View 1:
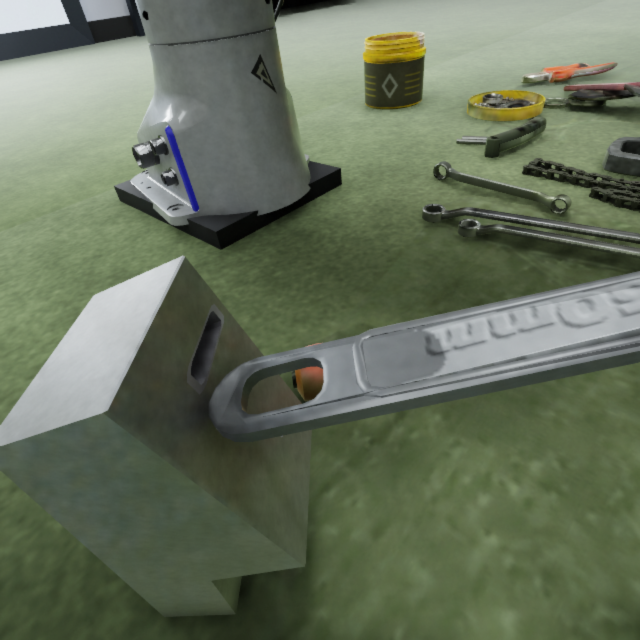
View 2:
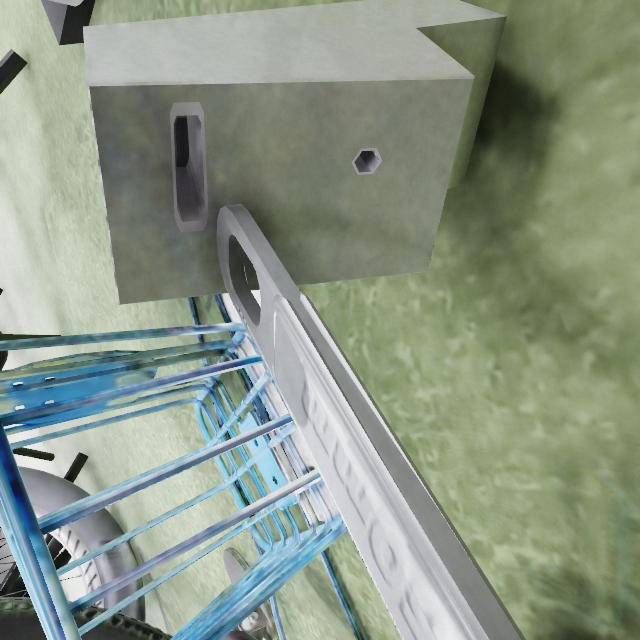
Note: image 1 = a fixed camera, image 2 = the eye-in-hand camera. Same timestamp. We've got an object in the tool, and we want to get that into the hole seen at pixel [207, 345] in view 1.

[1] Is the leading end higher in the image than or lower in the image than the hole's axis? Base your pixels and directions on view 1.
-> Lower
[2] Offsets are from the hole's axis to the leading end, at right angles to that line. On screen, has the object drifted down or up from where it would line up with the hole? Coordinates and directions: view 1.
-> Down
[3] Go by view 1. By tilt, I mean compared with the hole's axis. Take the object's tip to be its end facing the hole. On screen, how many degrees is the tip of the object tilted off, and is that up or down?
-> 5°, up
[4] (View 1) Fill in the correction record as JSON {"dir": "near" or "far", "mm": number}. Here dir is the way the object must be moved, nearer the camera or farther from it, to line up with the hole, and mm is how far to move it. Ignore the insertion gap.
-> {"dir": "far", "mm": 7.4}
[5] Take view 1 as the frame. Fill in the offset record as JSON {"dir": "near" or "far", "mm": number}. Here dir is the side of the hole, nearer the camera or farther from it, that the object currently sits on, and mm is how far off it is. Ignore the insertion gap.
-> {"dir": "near", "mm": 7.4}
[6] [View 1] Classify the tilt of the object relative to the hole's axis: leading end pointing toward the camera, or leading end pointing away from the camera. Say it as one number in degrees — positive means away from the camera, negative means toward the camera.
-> -5
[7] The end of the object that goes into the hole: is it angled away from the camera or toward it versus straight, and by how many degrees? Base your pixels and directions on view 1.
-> Toward the camera, 5°
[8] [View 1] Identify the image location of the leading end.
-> [212, 405]
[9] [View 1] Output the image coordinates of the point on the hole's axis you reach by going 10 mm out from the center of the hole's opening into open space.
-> [238, 334]
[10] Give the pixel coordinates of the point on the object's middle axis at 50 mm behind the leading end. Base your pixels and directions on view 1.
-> [404, 364]
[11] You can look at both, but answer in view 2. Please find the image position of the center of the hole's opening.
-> [189, 171]
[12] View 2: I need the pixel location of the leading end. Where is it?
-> [224, 231]
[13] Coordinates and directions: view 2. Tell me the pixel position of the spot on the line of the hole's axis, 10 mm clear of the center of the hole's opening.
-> [196, 194]
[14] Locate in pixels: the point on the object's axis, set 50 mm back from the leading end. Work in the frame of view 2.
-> [304, 372]
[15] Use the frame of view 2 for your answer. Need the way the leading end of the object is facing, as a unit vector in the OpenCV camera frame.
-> [-0.40, -0.61, 0.69]
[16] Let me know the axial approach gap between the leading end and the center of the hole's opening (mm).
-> 0.7 mm
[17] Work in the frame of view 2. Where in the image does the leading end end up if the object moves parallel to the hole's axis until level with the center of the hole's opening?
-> [223, 230]
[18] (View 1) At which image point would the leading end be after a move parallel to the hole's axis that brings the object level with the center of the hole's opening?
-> [210, 406]
